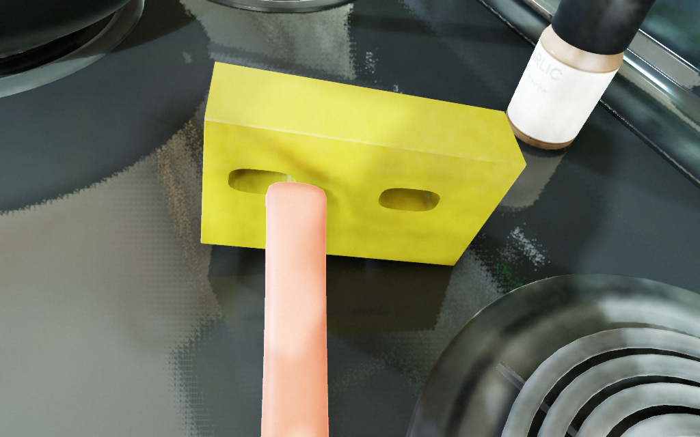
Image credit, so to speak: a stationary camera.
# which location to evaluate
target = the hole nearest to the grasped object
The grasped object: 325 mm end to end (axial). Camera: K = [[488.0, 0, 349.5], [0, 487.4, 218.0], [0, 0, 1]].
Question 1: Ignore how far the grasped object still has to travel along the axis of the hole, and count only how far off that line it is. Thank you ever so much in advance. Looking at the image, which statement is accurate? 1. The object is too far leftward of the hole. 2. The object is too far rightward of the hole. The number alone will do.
2
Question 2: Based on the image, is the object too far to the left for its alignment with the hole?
No
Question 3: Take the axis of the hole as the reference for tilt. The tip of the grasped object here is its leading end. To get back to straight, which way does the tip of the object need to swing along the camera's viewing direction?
Toward the camera
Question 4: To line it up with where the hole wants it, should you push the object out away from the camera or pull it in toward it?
Push out
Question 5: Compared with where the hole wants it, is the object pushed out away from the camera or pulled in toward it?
Pulled in
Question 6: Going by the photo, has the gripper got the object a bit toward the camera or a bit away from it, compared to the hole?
A bit toward the camera, 4.6 mm.
